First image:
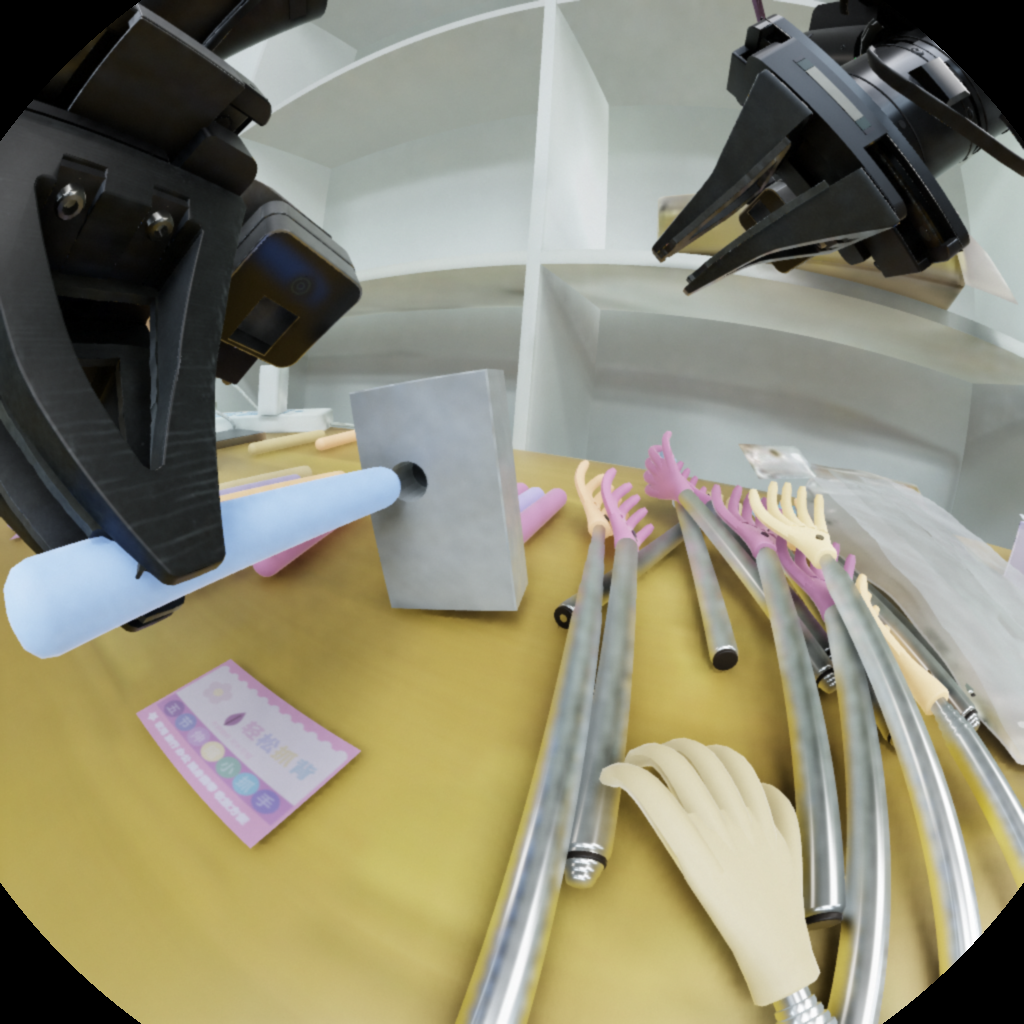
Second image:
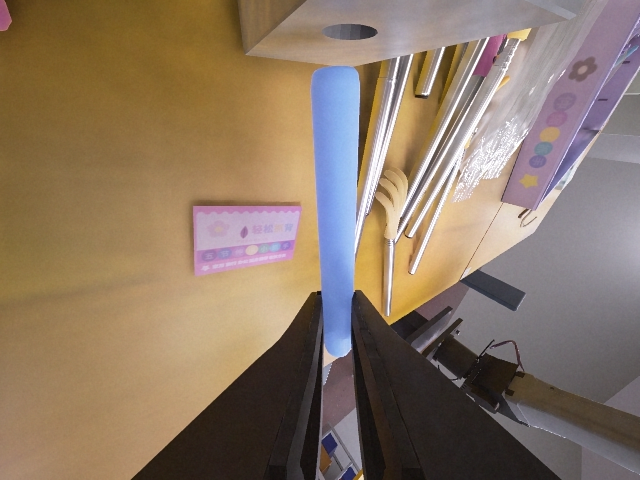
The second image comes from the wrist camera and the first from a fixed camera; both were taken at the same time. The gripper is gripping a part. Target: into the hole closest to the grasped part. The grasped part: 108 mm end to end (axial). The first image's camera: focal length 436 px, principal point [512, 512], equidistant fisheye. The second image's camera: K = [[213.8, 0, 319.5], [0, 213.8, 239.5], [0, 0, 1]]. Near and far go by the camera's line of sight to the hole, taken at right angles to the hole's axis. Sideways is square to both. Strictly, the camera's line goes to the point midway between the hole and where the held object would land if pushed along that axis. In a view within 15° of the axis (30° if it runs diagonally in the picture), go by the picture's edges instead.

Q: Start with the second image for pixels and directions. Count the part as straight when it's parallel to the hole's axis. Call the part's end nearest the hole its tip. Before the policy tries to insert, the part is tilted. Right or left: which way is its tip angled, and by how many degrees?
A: Left, 5 degrees
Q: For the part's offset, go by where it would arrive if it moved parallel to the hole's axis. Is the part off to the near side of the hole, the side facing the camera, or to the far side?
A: near
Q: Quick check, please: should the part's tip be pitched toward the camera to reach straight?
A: Yes
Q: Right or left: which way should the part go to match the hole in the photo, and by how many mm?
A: Right, 3 mm
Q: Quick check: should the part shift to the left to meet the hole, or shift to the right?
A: It should shift to the right.
